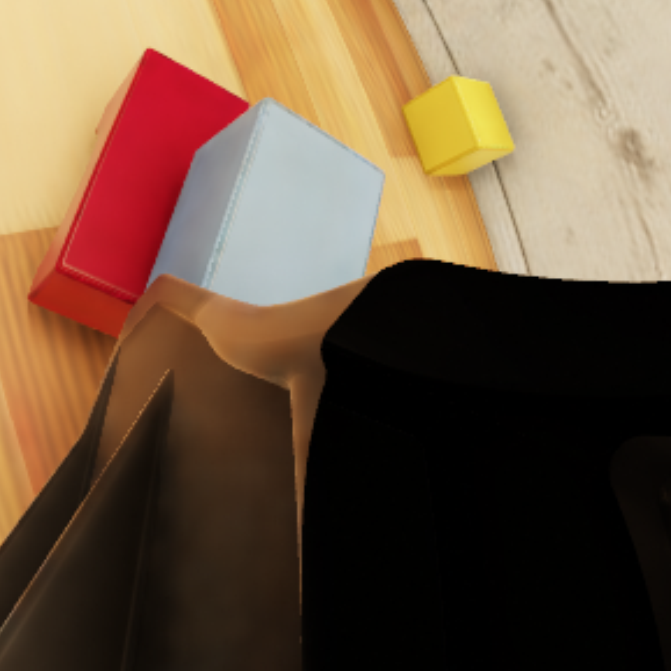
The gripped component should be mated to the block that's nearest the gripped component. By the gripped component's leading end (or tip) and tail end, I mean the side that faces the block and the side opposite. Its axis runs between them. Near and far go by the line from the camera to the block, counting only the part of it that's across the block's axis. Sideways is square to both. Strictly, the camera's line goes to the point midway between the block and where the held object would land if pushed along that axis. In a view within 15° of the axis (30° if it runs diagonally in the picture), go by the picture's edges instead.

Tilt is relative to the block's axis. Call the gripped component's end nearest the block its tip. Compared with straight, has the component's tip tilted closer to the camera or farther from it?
Farther from the camera.
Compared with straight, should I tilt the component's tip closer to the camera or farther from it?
Closer to the camera.
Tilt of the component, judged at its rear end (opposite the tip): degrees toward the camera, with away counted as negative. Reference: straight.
5°
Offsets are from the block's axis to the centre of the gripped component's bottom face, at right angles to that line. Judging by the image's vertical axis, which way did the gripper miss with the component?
Down
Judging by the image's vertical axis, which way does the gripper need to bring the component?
Up
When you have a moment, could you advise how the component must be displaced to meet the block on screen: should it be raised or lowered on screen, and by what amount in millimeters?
Raised, 27.9 mm
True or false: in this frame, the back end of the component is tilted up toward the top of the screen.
False
